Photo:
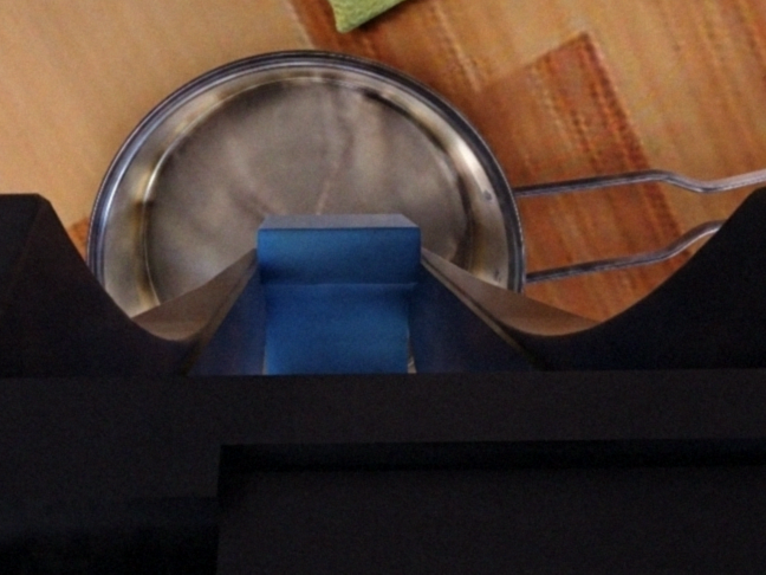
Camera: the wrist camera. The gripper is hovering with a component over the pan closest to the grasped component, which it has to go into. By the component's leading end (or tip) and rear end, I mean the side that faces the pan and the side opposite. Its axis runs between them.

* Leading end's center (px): (335, 348)
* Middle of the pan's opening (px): (305, 275)
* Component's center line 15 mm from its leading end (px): (337, 368)
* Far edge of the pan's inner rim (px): (306, 466)
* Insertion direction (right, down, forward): [0.01, -0.21, 0.98]
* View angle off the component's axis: 15 degrees
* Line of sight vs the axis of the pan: 15 degrees
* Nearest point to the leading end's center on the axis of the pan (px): (305, 282)
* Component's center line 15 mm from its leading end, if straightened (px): (336, 375)
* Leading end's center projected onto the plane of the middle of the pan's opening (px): (335, 340)
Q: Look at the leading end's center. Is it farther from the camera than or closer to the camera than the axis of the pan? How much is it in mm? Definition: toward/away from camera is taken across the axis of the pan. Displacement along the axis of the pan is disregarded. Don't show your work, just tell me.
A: Farther, 15 mm
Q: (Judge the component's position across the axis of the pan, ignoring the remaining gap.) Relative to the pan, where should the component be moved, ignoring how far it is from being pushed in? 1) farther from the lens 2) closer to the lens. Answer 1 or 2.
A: 2
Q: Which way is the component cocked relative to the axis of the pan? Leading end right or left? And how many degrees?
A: Left, 1 degree
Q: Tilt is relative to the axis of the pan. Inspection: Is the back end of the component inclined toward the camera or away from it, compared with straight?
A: The back end is inclined 6° toward the camera.
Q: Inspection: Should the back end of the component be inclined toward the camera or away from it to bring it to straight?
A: The back end should be inclined 6° away from the camera.
